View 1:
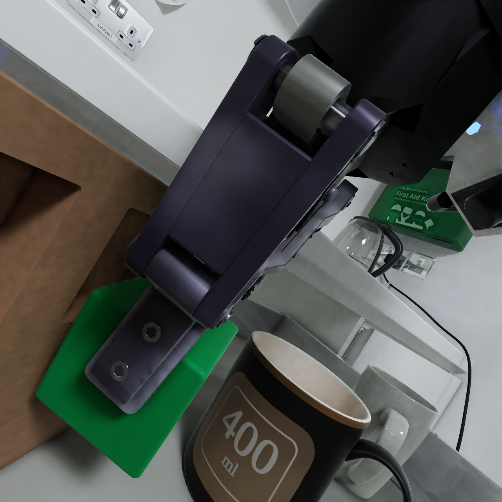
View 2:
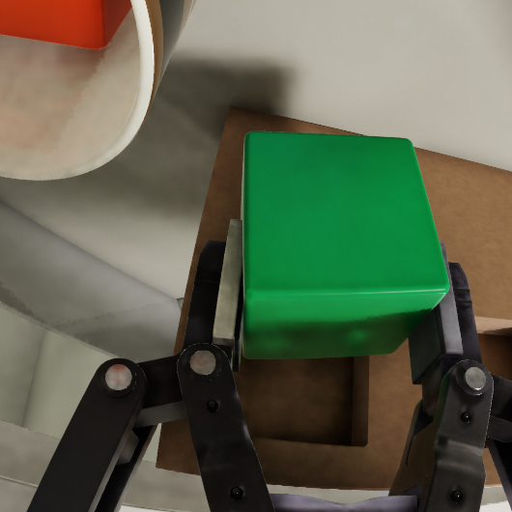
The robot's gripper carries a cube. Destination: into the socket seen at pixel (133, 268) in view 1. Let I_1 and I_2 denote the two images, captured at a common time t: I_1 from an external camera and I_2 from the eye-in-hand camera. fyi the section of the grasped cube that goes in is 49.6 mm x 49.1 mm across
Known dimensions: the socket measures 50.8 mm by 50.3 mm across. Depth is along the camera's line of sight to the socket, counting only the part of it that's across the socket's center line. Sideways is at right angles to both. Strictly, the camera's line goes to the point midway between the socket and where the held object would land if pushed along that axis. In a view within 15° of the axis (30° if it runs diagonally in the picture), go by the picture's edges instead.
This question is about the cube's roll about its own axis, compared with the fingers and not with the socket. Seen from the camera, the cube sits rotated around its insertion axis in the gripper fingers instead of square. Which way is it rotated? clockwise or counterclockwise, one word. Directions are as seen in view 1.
counterclockwise
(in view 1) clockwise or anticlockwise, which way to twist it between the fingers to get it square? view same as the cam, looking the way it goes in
clockwise
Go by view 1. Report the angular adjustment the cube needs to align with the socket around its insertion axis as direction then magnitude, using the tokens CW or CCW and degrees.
CW 8.5
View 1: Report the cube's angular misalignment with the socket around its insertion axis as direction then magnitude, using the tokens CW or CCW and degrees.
CCW 8.5
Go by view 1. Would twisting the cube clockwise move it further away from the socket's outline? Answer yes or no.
No
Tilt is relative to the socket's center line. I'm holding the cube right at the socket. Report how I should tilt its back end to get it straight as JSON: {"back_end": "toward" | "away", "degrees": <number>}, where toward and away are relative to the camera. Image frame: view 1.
{"back_end": "toward", "degrees": 6.1}
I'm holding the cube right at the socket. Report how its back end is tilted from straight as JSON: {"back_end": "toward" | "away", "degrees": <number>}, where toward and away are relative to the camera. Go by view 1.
{"back_end": "away", "degrees": 6.1}
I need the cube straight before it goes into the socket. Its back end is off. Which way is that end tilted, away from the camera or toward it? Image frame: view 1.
Away from the camera.
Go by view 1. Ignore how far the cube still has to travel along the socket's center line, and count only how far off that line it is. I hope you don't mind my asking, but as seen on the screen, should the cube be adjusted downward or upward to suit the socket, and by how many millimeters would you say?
Upward, 24.9 mm
